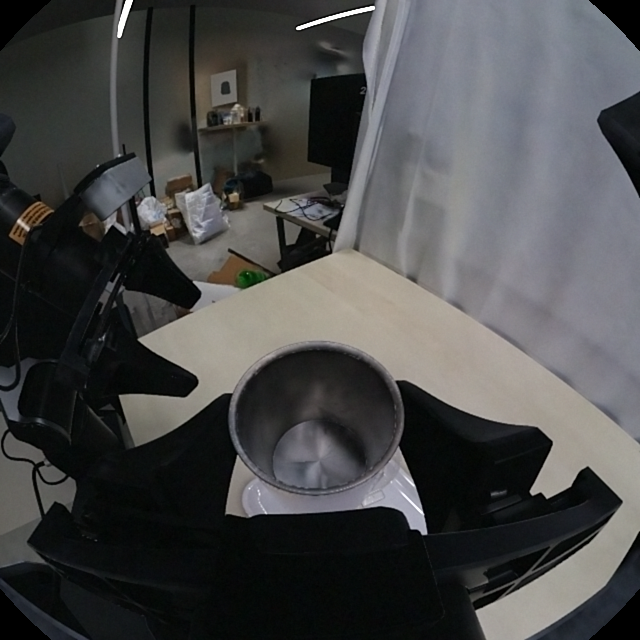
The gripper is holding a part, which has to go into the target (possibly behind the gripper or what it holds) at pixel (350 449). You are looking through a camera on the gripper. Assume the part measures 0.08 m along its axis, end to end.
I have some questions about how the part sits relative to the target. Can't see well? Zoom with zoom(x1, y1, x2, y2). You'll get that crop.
zoom(170, 360, 440, 630)
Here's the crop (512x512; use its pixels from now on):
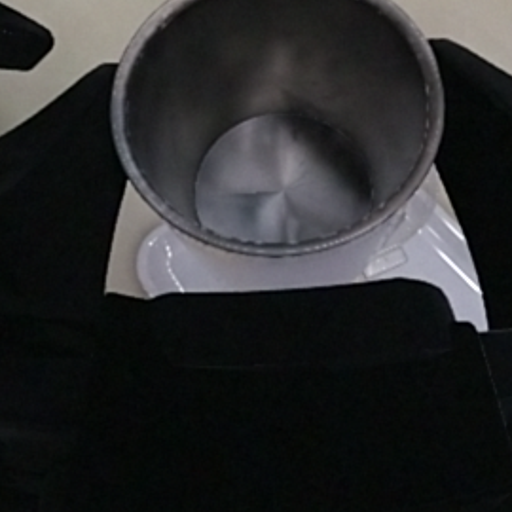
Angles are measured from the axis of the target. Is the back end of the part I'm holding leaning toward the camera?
Yes.
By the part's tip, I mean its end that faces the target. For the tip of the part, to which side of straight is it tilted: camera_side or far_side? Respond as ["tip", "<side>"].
["tip", "far_side"]
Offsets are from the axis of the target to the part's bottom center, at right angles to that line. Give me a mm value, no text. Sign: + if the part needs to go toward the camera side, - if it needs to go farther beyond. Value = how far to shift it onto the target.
-31.8
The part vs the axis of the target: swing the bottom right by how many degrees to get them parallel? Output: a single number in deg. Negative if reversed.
-2
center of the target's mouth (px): [342, 169]
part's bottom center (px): [284, 202]
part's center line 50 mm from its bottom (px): [280, 145]
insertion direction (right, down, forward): [-0.03, 0.75, 0.66]
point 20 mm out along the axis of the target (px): [349, 148]
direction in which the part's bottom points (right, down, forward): [0.02, 0.72, 0.69]
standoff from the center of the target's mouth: 33.7 mm
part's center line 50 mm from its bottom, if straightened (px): [291, 137]
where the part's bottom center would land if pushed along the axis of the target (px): [281, 231]
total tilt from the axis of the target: 4 degrees
